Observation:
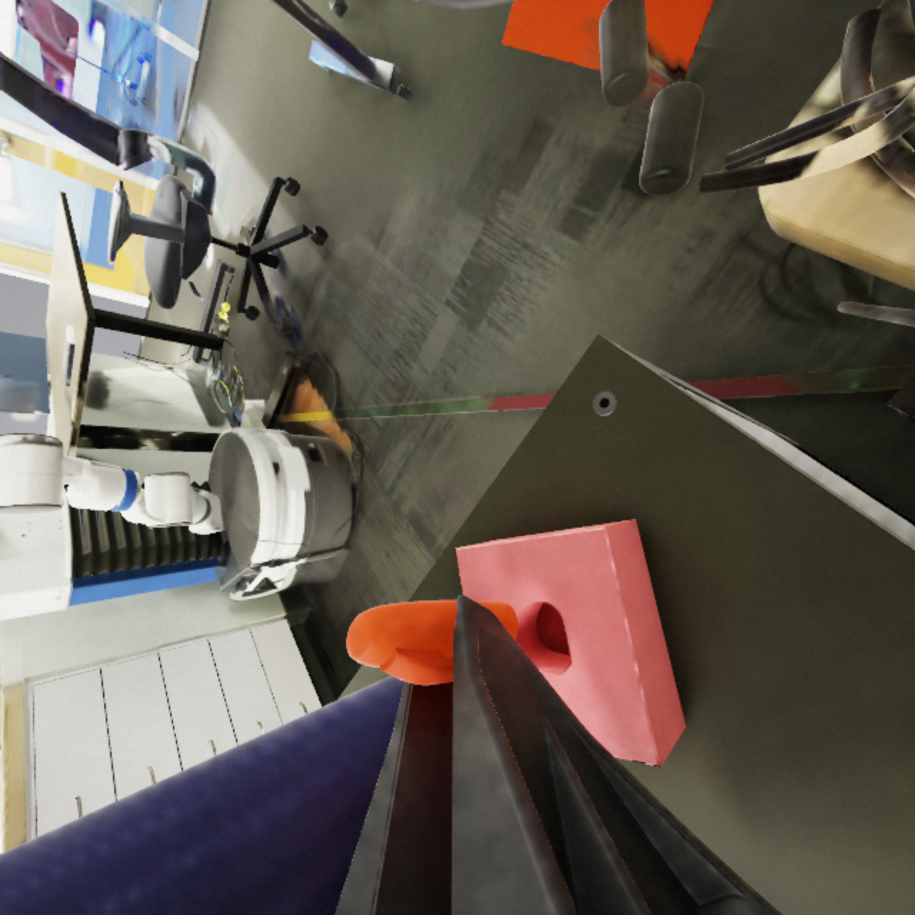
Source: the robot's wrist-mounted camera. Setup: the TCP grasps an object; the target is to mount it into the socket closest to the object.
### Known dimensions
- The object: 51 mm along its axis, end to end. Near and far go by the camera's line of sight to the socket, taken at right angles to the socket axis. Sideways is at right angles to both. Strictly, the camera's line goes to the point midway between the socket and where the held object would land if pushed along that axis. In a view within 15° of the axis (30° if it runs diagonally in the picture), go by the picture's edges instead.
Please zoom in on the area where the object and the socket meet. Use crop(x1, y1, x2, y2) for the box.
crop(290, 520, 620, 850)
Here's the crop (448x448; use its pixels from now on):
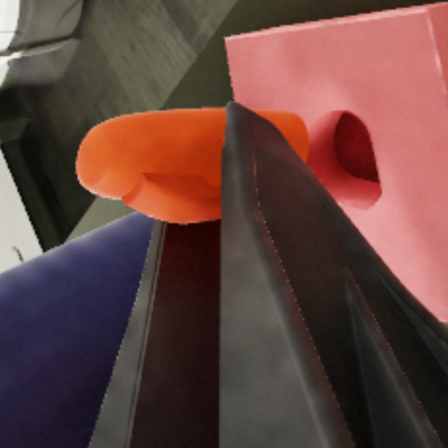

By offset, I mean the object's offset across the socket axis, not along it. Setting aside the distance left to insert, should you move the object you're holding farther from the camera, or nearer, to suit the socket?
Nearer

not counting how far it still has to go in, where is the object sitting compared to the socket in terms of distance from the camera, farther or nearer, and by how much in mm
farther, 4 mm

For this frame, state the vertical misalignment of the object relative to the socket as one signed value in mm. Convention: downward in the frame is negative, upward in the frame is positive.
+6 mm

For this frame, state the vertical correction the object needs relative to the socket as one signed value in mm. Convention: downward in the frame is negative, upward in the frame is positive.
-6 mm

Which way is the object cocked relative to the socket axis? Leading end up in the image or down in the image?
Down
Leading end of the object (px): (278, 158)
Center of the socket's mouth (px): (338, 158)
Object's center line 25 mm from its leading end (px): (199, 159)
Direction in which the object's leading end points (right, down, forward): [0.71, 0.27, 0.65]
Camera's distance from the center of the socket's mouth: 15.7 cm
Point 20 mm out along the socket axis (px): (290, 185)
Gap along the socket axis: 15 mm
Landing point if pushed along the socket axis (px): (314, 140)
